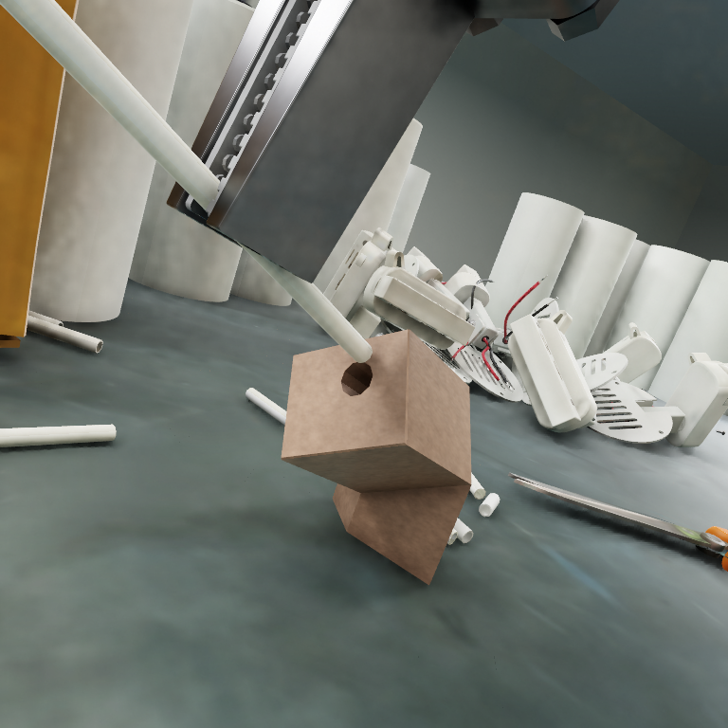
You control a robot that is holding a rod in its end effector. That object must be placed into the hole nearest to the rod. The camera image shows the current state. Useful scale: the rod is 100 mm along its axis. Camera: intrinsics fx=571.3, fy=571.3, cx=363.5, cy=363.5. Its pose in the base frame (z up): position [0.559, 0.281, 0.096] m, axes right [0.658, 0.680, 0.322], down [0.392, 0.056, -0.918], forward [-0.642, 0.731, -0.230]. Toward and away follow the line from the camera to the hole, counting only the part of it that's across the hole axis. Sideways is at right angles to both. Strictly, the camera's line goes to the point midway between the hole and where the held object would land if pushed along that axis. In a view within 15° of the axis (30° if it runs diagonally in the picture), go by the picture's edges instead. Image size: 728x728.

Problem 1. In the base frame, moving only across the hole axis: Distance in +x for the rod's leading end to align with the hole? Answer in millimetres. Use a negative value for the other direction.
0.5
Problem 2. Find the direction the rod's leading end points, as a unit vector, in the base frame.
[-0.01, 0.89, -0.45]
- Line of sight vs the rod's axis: 41 degrees
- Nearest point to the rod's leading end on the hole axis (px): (351, 374)
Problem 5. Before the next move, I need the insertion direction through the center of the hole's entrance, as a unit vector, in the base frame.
[0.00, 0.93, -0.37]
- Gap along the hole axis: 2.6 mm
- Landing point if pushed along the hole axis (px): (368, 358)
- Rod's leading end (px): (363, 353)
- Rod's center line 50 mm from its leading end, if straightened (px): (223, 244)
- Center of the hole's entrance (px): (356, 378)
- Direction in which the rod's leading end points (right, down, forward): [0.45, 0.46, 0.76]
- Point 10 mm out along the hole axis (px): (334, 363)
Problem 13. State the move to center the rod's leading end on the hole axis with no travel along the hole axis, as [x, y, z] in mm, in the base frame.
[0.5, -2.2, -5.6]
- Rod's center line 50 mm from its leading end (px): (239, 224)
